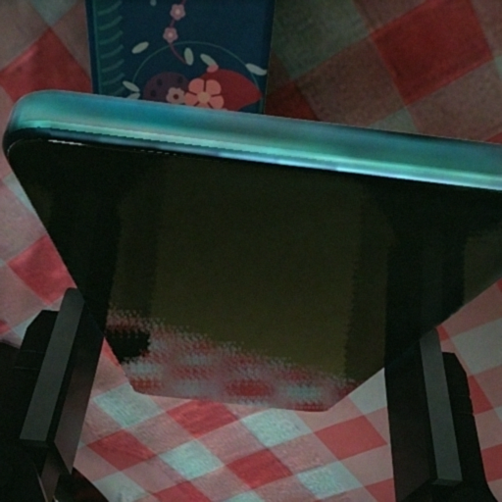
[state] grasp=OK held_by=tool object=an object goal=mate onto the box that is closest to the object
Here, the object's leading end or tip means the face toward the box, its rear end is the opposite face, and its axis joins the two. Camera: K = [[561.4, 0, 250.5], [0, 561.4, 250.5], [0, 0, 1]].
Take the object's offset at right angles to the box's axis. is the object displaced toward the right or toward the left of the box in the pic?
toward the right
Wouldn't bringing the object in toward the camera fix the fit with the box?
Yes
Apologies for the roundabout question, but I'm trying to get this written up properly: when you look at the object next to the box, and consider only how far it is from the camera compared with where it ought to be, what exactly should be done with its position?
Move it closer to the camera
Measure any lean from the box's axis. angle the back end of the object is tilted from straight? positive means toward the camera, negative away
-29°
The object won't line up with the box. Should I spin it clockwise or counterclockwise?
Spin it 2° counterclockwise.
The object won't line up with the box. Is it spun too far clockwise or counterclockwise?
It's spun 2° too far clockwise.
